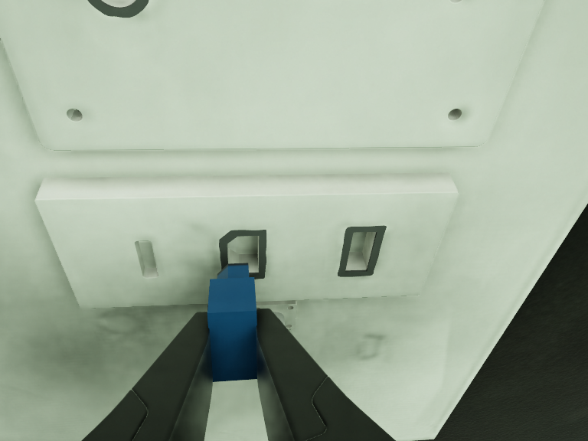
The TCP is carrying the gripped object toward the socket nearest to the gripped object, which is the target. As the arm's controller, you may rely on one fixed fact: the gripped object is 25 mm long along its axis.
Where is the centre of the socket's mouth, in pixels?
(243, 256)
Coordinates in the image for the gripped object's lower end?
(233, 289)
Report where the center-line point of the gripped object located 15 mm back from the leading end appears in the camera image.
(233, 321)
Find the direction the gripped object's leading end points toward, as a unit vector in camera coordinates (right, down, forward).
[-0.11, -0.43, 0.90]
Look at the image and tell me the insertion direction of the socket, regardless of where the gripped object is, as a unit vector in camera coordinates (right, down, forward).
[-0.09, -0.71, 0.70]
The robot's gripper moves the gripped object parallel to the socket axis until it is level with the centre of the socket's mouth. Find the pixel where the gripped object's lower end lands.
(233, 255)
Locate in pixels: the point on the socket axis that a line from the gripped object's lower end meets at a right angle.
(244, 290)
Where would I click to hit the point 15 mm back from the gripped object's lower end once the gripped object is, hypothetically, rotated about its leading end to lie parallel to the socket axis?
(234, 335)
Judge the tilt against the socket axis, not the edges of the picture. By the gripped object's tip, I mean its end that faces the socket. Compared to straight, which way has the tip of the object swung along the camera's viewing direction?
Away from the camera
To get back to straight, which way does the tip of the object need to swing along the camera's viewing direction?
Toward the camera
